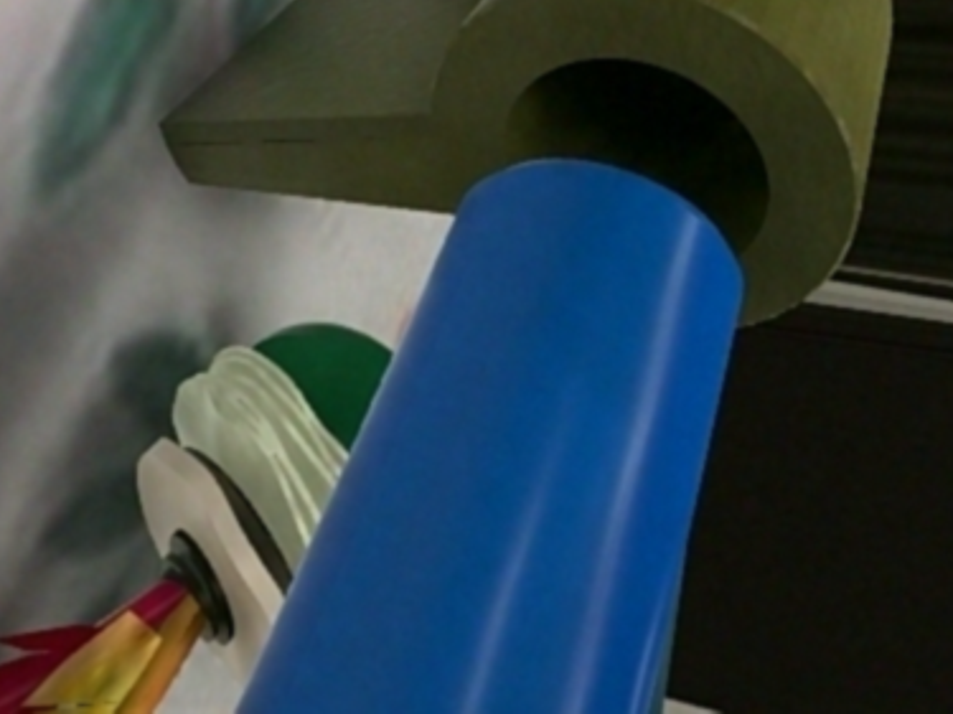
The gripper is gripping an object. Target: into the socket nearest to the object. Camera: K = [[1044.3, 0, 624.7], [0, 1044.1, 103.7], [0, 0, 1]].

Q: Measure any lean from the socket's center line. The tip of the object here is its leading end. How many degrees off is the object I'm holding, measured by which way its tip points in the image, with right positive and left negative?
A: -5°
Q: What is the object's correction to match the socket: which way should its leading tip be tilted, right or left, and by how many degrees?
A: Right, 5 degrees
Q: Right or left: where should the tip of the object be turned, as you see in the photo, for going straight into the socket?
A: right
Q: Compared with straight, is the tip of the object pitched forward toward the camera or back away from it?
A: The tip is pitched forward toward the camera.
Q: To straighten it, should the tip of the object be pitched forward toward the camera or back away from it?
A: The tip should be pitched back away from the camera.
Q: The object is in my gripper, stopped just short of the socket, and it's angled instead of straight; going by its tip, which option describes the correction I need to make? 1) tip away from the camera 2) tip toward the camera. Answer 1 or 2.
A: 1
